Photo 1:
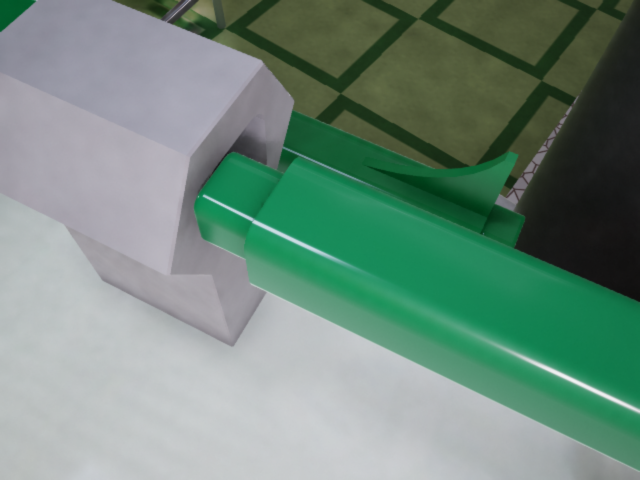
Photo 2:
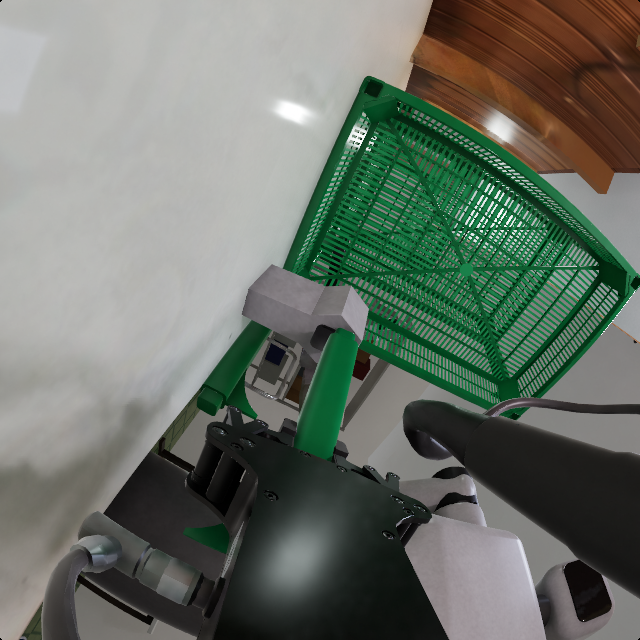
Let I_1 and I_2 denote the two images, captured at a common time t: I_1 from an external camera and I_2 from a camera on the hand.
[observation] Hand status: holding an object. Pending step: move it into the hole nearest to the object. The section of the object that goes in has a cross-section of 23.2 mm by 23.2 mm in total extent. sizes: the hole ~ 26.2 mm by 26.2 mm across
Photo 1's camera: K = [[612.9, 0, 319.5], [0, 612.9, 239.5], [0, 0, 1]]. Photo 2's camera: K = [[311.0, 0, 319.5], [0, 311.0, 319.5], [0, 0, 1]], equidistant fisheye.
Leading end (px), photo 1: x=216, y=195
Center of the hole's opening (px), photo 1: x=238, y=179
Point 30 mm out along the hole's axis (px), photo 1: x=355, y=232
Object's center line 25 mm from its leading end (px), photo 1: x=323, y=244
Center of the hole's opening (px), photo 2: x=327, y=340
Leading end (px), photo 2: x=343, y=337
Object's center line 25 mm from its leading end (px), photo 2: x=337, y=357
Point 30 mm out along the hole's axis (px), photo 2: x=319, y=363
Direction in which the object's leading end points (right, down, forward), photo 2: [0.22, -0.52, 0.82]
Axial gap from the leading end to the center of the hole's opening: 2.3 mm
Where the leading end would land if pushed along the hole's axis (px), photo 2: x=344, y=335
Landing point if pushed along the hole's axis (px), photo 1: x=207, y=190

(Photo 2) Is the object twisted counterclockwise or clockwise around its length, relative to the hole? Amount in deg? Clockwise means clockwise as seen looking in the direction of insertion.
1° counterclockwise

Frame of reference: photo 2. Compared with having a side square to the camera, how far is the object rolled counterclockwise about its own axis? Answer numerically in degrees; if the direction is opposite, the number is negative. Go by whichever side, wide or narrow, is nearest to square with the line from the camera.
-9

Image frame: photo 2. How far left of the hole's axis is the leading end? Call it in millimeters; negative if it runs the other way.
-11.1

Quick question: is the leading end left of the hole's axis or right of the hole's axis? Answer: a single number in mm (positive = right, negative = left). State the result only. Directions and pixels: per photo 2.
11.1

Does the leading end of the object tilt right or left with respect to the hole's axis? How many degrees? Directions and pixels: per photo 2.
0°

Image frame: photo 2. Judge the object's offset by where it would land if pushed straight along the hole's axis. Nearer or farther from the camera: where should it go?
farther

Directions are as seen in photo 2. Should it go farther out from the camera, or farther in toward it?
Farther out from the camera, 9.7 mm.

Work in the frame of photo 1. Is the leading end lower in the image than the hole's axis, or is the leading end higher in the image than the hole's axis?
Lower
